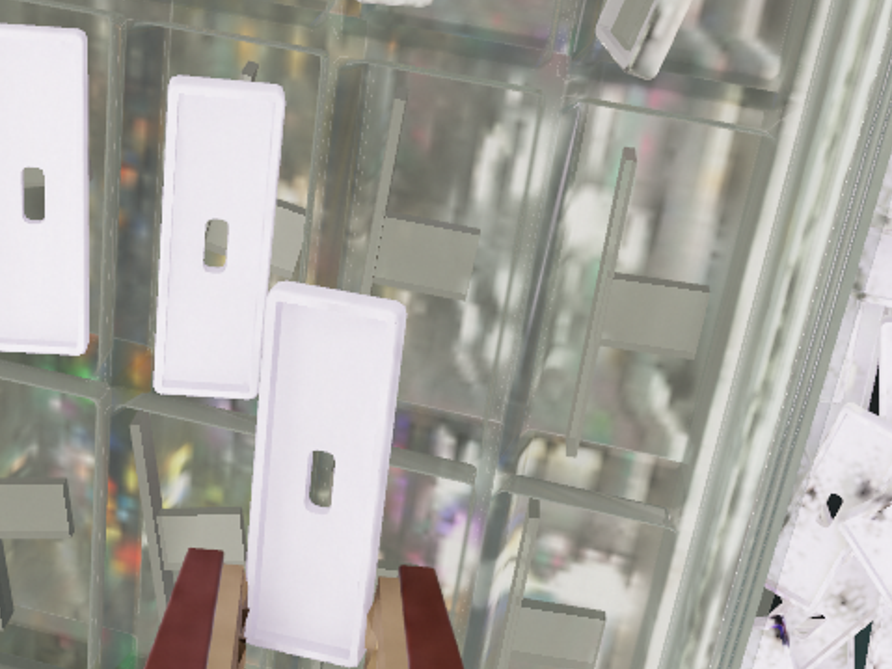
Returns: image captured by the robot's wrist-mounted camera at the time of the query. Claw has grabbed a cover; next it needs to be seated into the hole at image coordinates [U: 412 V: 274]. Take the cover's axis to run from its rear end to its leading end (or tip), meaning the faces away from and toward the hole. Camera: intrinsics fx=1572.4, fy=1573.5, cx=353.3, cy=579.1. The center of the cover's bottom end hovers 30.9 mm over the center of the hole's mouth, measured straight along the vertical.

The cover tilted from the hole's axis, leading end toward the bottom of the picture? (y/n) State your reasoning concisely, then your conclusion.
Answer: Leading end at [324, 475]
10 mm back along its center line: [292, 520]
If it were straight, that would be at [293, 523]
The difference has a component of 2.9 px toward the top of the picture
At about 10.24 px/mm, that's 2.9 / 10.24 = 0.3 mm
Its rear end leans asin(0.3 / 10) = 2° that way, so its leading end points toward the bottom of the picture
Answer: yes
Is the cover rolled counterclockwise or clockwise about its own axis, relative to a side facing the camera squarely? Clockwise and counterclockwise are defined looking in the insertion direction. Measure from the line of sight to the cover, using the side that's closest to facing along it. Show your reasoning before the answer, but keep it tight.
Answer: Across its leading end, its midline runs from [262, 463] to [386, 488]
Square to the camera, that would run from [271, 437] to [377, 513]
So it's rolled about 27° counterclockwise
Answer: counterclockwise
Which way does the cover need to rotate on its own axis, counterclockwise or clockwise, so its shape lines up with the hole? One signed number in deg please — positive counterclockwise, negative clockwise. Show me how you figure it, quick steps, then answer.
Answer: Across its leading end, its midline runs from [262, 463] to [386, 488]
Matched to the hole, that would run from [263, 461] to [386, 490]
So it's rolled about 1° counterclockwise
Answer: -1
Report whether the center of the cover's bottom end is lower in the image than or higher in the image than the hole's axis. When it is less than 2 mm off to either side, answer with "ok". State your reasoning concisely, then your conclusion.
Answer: Leading end at [324, 475], hole at [412, 274]
Gap along the axis ≈ 30.9 mm
Pushed straight in, it lands at [401, 358]
Its miss has a component of 85.1 px toward the bottom of the picture
Scale that way ≈ 8.88 px/mm
Offset = 85.1 / 8.88 = 9.6 mm
Answer: lower
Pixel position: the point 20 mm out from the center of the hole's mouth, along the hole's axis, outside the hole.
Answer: [365, 338]
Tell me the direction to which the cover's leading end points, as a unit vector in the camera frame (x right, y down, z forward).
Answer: [0.26, -0.44, 0.86]
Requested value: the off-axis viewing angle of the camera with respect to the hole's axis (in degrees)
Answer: 22
